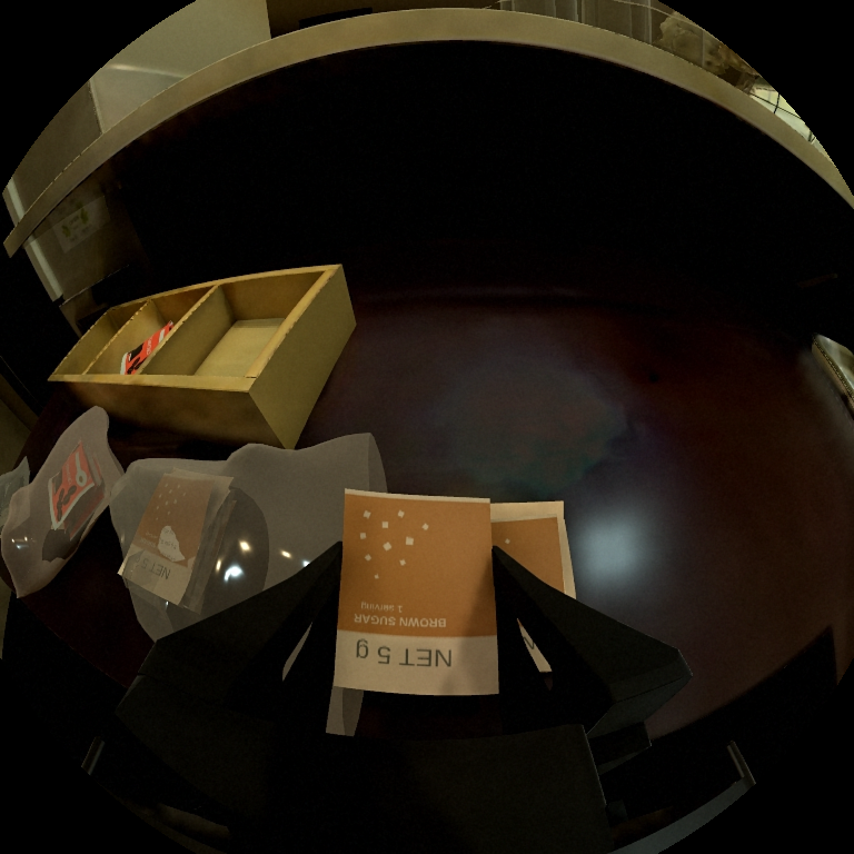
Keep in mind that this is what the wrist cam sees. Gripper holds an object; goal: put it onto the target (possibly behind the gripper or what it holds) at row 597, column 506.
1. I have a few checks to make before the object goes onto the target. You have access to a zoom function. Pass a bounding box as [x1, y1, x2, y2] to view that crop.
[170, 380, 620, 830]
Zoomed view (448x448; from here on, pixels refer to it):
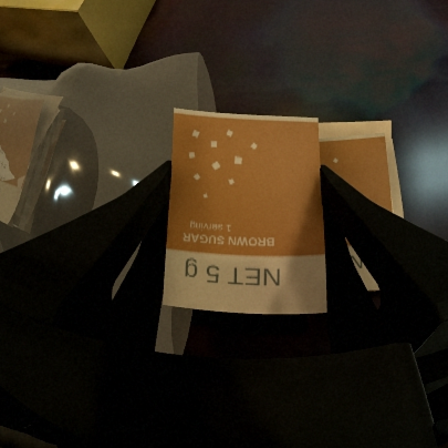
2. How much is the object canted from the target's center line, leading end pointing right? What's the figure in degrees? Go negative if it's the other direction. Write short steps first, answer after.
Leading end at (255,213)
10 mm back along its center line: (256,210)
If it were straight, that would be at (253,208)
The difference has a component of 2.9 px right
At about 3.46 px/mm, that's 2.9 / 3.46 = 0.8 mm
Its rear end leans asin(0.8 / 10) = 5° that way, so its leading end points left
So: -5
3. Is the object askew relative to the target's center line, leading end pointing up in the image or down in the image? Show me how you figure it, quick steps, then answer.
Leading end at (255,213)
10 mm back along its center line: (256,210)
If it were straight, that would be at (253,208)
The difference has a component of 2.1 px down in the image
At about 3.3 px/mm, that's 2.1 / 3.3 = 0.6 mm
Its rear end leans asin(0.6 / 10) = 3° that way, so its leading end points up in the image
So: Up
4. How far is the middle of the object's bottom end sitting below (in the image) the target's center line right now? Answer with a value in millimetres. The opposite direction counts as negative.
0.4
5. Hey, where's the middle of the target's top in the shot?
(334,216)
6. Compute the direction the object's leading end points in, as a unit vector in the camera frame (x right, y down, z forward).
[-0.02, 0.56, 0.83]
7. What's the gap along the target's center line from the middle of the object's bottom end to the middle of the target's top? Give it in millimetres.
Can't tell exactly when looking along the axis: probably 13 to 27 mm. A side view would settle it.
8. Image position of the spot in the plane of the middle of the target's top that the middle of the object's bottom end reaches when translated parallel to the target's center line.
(259,221)
